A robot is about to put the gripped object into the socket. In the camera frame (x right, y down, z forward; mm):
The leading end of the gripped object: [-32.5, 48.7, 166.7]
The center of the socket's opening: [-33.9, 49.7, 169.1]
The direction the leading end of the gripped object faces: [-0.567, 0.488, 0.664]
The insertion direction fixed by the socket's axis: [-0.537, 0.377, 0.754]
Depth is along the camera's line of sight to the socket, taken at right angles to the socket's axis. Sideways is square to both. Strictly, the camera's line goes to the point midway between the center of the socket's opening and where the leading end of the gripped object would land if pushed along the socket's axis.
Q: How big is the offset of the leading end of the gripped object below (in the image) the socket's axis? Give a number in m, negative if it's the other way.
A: 0.0001
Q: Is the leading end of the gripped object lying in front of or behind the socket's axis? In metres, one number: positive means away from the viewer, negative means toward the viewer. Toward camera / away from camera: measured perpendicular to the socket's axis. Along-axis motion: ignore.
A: -0.0003
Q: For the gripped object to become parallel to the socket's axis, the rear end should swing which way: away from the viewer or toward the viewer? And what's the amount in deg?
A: 6° toward
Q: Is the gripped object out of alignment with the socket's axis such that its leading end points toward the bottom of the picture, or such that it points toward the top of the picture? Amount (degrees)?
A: 6° down
